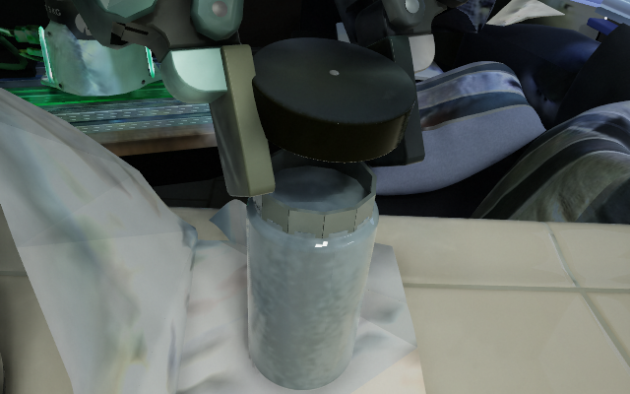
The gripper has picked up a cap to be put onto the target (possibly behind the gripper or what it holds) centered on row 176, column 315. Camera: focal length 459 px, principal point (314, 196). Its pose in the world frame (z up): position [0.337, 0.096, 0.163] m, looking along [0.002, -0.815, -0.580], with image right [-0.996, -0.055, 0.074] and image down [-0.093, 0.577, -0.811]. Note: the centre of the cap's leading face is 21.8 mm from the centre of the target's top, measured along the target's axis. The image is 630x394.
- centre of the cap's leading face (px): (326, 113)
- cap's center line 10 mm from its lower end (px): (332, 81)
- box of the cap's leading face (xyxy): [246, 74, 404, 163]
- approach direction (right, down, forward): [-0.07, 0.81, 0.58]
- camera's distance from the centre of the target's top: 14.1 cm
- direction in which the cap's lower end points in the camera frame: [-0.15, 0.73, 0.66]
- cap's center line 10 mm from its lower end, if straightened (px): (329, 79)
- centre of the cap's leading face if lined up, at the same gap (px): (321, 111)
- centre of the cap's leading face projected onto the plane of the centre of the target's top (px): (320, 179)

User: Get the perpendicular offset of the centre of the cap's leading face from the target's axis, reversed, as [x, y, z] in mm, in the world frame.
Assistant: [1.3, -1.4, 0.0]

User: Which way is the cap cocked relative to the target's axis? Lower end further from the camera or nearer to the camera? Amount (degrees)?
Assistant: further, 6°

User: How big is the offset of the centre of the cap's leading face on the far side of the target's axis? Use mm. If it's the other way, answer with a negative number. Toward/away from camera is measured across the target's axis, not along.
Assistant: -1

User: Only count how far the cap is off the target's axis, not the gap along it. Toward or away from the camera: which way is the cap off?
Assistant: Toward the camera

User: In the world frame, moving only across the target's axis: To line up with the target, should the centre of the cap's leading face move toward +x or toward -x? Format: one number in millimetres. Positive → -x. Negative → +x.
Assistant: -1
